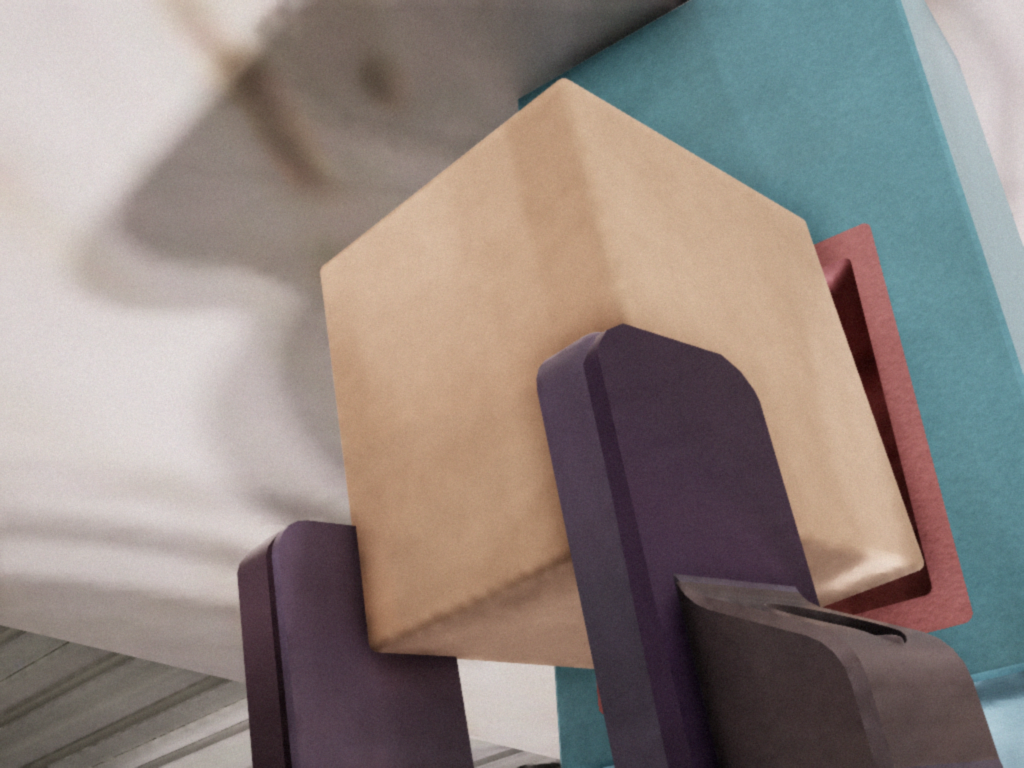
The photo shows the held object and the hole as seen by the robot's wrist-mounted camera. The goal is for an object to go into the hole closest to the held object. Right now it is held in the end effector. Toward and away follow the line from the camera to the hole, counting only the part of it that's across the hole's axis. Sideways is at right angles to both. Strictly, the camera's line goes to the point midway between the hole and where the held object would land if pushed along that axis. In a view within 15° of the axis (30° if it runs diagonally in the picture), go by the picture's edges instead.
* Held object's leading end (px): [726, 447]
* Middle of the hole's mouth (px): [737, 463]
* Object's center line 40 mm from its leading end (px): [518, 383]
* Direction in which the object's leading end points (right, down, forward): [0.69, 0.21, 0.69]
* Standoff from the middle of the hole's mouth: 6.7 mm
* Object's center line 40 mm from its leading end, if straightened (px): [553, 310]

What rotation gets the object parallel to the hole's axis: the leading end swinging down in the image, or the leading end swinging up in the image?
Down

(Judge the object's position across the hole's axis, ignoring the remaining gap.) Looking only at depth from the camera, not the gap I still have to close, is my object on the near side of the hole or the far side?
It's on the near side.

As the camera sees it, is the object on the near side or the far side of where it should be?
the near side

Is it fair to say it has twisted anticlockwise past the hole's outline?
Yes

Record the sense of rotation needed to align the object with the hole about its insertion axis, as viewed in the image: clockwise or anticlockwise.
clockwise
